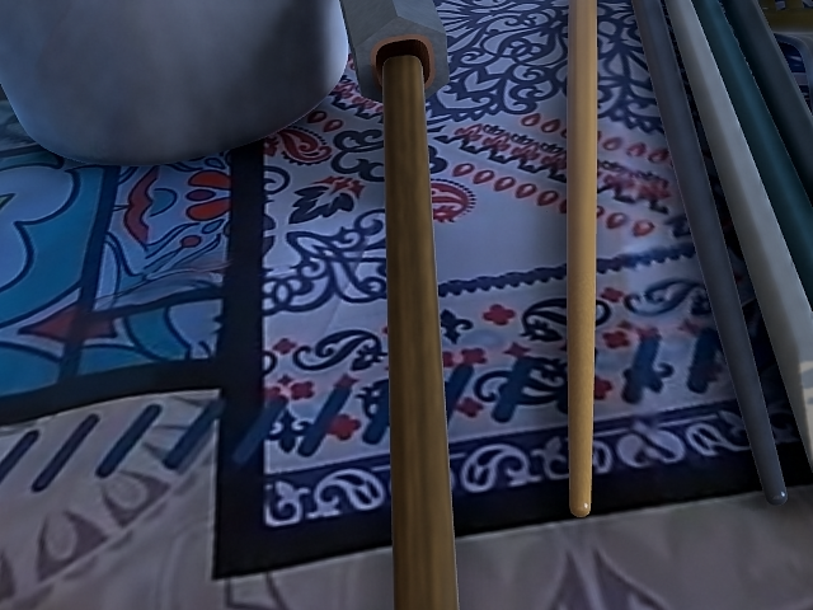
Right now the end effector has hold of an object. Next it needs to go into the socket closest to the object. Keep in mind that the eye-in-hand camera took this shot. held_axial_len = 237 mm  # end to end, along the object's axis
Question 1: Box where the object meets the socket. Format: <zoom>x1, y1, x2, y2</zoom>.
<zoom>320, 20, 510, 210</zoom>
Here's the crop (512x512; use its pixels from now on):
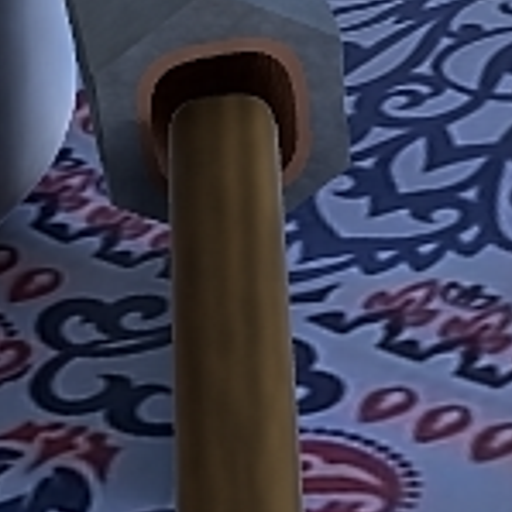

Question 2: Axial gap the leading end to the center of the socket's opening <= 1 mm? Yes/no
yes

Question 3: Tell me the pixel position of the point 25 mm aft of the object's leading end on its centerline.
(234, 380)

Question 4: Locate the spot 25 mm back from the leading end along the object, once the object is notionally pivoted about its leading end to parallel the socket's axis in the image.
(284, 330)

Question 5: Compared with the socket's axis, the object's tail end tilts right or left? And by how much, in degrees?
left, 9°

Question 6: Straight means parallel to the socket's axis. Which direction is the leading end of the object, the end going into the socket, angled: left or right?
right

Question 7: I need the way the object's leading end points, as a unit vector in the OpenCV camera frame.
[-0.03, -0.75, 0.66]

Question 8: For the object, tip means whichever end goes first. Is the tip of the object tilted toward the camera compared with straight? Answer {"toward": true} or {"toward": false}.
{"toward": true}

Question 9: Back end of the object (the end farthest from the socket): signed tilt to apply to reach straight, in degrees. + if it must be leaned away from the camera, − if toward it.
-6°

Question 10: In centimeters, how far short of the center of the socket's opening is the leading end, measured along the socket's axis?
0.1 cm

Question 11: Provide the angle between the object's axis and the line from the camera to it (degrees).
34°

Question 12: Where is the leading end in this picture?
(223, 135)

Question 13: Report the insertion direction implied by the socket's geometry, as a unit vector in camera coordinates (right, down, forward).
[-0.15, -0.65, 0.75]

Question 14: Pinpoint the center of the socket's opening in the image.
(224, 123)

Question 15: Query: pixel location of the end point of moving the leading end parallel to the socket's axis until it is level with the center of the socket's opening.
(222, 131)

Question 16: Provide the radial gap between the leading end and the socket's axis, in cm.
0.1 cm
